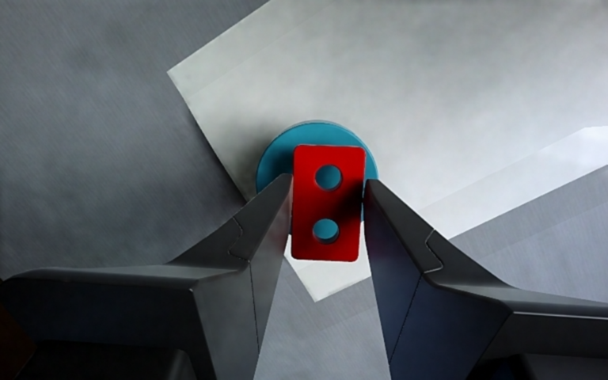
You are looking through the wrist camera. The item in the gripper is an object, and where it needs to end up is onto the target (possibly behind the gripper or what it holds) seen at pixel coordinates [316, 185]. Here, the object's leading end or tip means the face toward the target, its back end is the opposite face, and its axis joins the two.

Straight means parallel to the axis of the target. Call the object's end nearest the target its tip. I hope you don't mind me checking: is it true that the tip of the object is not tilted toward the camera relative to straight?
Yes
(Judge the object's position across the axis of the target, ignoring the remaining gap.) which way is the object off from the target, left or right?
right
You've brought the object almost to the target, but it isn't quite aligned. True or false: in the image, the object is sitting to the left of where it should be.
False
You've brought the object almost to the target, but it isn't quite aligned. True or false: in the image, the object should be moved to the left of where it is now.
True
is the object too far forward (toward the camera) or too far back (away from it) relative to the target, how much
too far back, 3.2 mm
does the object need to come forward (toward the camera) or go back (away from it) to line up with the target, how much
forward, 3.2 mm
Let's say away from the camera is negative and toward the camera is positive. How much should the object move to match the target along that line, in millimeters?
+3.2 mm
